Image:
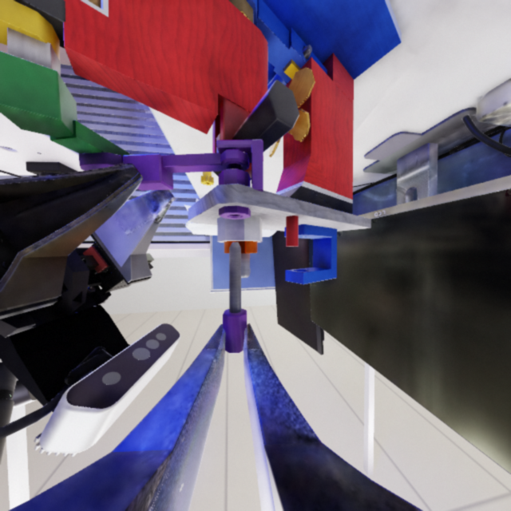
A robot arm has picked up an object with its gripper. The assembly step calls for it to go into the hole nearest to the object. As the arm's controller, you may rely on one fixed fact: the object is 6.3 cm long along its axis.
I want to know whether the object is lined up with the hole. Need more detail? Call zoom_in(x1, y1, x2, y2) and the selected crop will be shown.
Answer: zoom_in(180, 190, 300, 310)
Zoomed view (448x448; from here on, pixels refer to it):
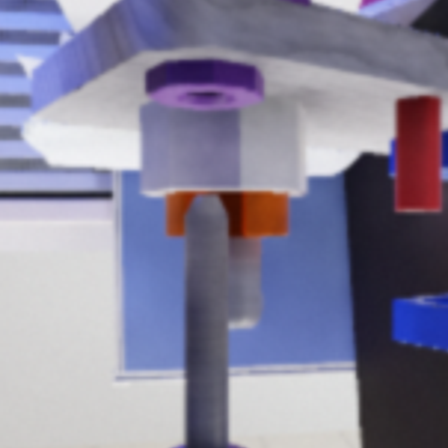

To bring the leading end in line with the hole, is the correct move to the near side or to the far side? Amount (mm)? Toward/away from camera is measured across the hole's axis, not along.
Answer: Can't tell exactly from this view: somewhere between 3.0 mm to the near side and 7.0 mm to the far side. A closer look or another angle would help.

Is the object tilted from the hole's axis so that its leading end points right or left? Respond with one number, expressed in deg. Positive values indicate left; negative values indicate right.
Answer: -1
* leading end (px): (206, 195)
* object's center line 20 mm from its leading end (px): (206, 320)
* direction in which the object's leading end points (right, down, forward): [0.00, -1.00, 0.00]
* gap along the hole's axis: 15.9 mm
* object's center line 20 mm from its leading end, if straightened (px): (207, 319)
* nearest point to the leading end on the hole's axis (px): (207, 196)
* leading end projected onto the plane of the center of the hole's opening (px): (205, 96)
